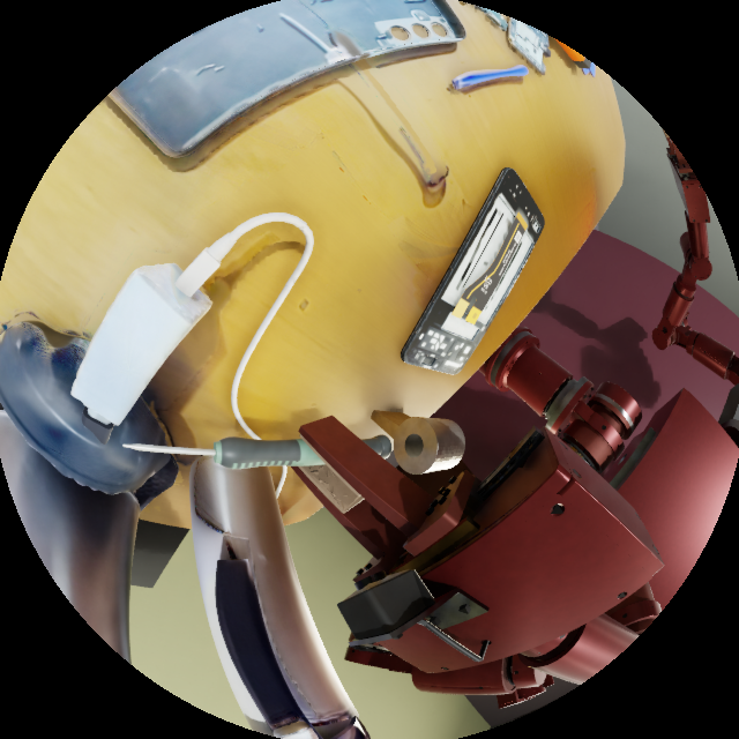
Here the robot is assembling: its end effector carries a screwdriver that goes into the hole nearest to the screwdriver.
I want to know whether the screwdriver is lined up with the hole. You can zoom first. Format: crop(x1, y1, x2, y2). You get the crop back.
crop(320, 390, 440, 510)
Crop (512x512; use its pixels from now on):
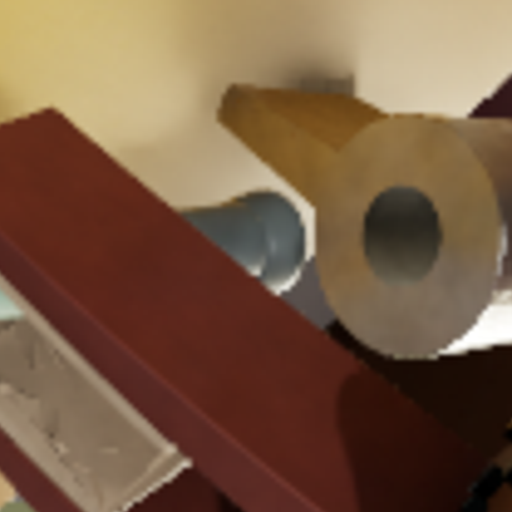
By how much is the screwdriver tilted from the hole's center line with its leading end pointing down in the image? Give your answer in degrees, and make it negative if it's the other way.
-3.1
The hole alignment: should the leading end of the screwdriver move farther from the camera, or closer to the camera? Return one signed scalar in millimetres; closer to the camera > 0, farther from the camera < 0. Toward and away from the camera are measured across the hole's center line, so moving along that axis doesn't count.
0
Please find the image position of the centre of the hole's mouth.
[400, 236]
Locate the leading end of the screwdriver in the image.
[277, 240]
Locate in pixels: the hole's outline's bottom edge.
[401, 287]
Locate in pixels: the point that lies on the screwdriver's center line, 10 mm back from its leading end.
[227, 244]
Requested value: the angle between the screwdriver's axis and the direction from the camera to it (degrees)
43.1
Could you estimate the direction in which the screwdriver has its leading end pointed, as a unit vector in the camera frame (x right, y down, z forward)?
[0.72, 0.14, 0.68]
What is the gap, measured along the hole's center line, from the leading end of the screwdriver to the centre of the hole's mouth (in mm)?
27
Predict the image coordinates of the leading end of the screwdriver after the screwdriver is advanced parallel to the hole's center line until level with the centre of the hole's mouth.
[399, 236]
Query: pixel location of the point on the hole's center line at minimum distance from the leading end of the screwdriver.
[278, 239]
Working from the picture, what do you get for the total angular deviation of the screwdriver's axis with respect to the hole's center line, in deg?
4.6
